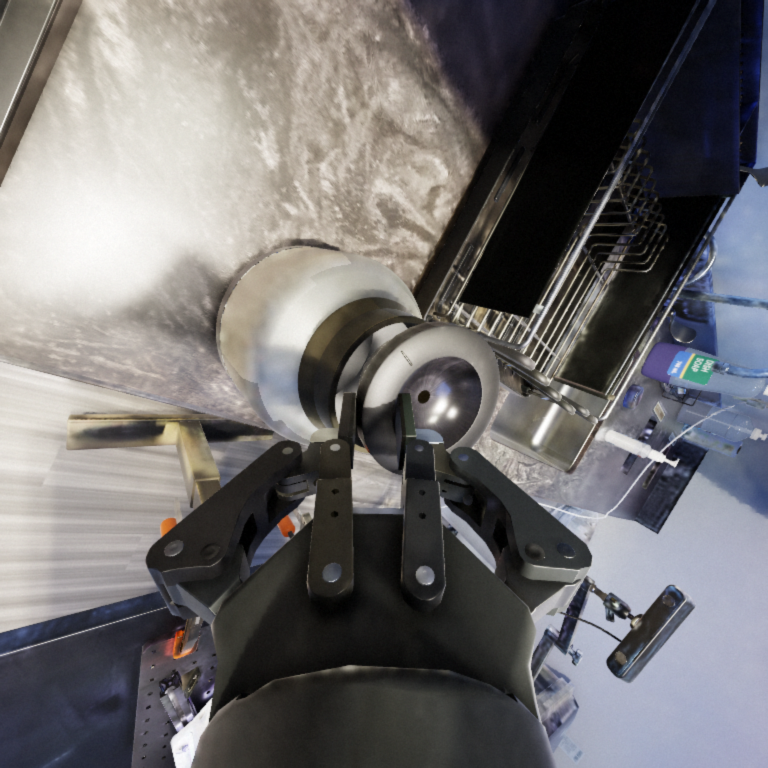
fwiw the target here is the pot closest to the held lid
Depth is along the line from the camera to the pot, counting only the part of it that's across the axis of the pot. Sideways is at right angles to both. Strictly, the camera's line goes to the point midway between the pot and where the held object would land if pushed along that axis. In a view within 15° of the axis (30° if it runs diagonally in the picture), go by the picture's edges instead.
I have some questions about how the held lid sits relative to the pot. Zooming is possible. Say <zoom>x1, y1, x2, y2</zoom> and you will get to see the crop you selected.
<zoom>220, 190, 510, 480</zoom>
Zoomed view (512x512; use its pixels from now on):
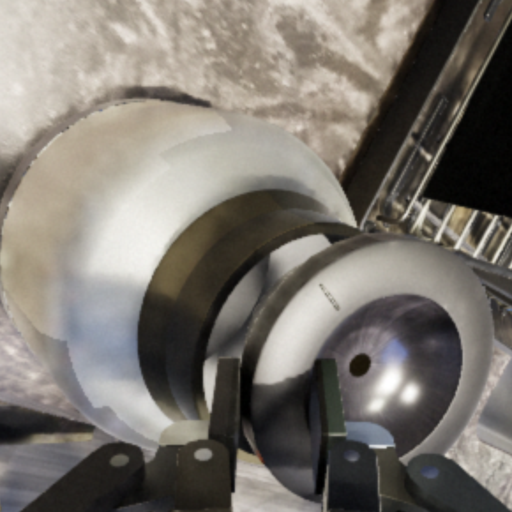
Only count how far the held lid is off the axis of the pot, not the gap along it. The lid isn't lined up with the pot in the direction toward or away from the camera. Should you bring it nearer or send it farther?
Farther
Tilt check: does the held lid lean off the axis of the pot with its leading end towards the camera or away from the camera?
away
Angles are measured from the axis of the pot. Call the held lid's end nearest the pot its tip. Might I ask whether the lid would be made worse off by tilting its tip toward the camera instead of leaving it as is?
No
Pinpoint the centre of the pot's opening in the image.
x=310, y=351
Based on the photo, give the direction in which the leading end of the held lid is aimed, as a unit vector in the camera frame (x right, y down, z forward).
[-0.44, -0.33, 0.84]
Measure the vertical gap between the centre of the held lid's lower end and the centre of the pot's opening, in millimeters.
8 mm
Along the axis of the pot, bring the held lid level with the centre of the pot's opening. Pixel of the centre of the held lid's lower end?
x=311, y=333
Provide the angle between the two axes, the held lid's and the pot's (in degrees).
9°
